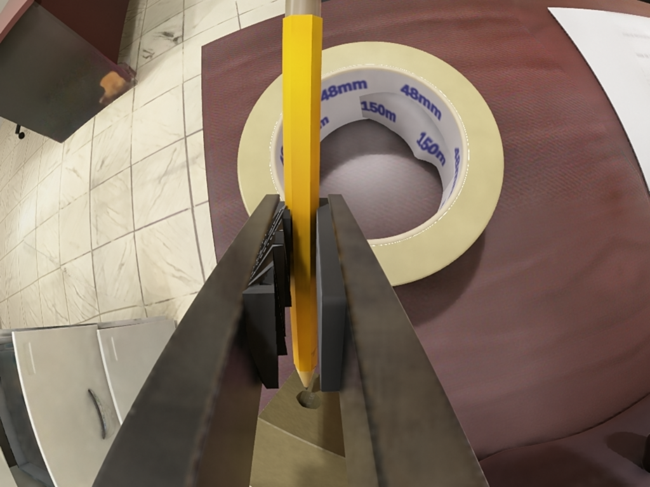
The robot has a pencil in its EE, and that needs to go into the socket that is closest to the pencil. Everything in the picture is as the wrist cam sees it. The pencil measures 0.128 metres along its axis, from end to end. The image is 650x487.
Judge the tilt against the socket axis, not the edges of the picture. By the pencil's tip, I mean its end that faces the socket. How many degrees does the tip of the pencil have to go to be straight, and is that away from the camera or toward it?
18°, toward the camera
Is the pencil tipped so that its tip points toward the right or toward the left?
Its tip points toward the right.
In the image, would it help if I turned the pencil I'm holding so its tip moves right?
No
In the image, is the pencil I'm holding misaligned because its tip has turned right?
Yes
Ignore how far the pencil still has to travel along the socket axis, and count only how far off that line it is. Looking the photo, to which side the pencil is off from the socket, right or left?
Left
